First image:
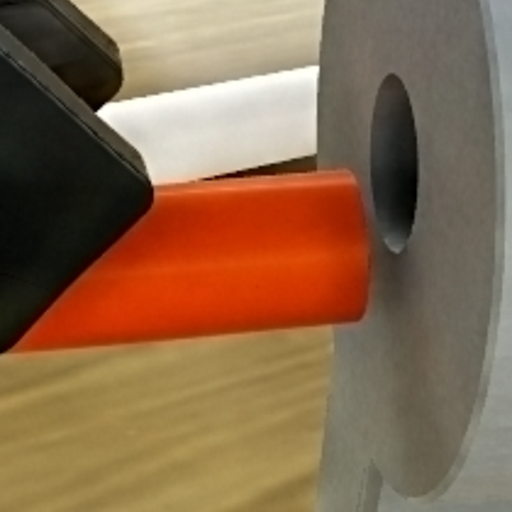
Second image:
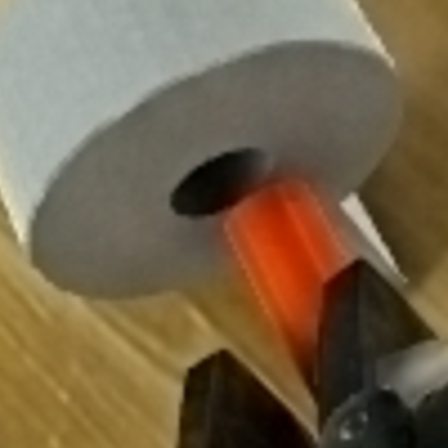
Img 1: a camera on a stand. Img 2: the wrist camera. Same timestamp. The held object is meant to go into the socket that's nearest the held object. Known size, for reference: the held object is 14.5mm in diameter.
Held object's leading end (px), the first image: [354, 245]
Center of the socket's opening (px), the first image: [393, 162]
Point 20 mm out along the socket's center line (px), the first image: [185, 169]
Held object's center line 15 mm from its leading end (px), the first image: [197, 259]
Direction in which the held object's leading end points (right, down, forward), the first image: [0.96, -0.04, 0.28]
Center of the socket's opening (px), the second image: [222, 183]
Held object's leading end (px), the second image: [265, 206]
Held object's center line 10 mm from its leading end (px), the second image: [293, 260]
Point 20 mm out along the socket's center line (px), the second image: [277, 291]
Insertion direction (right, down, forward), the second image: [-0.45, -0.80, 0.40]
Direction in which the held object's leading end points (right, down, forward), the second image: [-0.45, -0.83, 0.34]
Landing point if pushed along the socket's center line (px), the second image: [256, 188]
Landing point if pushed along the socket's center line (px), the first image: [390, 243]
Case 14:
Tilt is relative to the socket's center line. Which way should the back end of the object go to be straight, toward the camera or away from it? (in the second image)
Toward the camera, by 4°.
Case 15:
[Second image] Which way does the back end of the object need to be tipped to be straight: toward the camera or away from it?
The back end needs to be tipped toward the camera.
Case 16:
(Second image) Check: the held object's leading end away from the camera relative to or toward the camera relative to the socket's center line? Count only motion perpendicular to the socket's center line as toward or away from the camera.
Away
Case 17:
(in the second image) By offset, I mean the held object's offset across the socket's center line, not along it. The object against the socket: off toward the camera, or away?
away
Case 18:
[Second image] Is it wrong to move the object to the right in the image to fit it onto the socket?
Yes
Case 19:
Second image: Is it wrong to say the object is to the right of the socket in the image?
No
